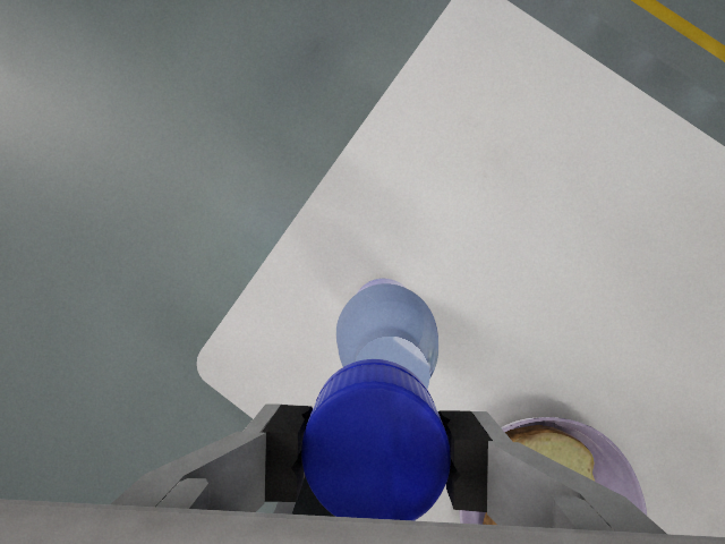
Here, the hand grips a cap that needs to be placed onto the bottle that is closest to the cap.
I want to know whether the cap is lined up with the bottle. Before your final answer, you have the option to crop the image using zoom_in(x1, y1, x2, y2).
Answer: zoom_in(260, 290, 500, 530)
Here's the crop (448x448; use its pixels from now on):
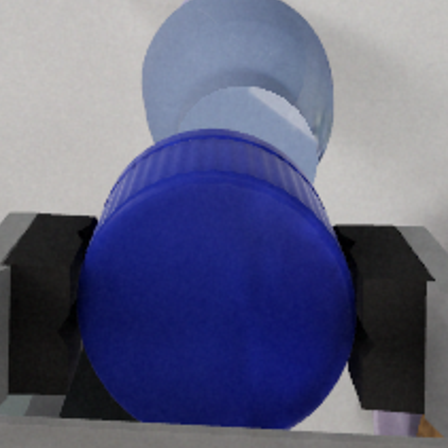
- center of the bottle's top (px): (245, 156)
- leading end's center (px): (213, 241)
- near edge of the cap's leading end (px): (205, 126)
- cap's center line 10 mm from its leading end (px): (213, 277)
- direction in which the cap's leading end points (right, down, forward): [0.05, 0.01, 1.00]
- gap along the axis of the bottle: 32.6 mm
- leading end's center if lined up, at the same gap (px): (257, 230)
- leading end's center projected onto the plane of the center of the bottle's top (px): (214, 164)
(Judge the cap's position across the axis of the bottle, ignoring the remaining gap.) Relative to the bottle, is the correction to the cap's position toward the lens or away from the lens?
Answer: Toward the lens
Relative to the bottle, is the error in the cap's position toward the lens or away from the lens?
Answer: Away from the lens
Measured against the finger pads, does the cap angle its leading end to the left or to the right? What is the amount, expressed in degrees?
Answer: 1° right
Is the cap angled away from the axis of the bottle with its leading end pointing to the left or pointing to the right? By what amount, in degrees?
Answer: 0°
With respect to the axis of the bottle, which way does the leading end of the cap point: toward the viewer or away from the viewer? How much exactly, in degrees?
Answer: 1° away
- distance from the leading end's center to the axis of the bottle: 7.9 mm
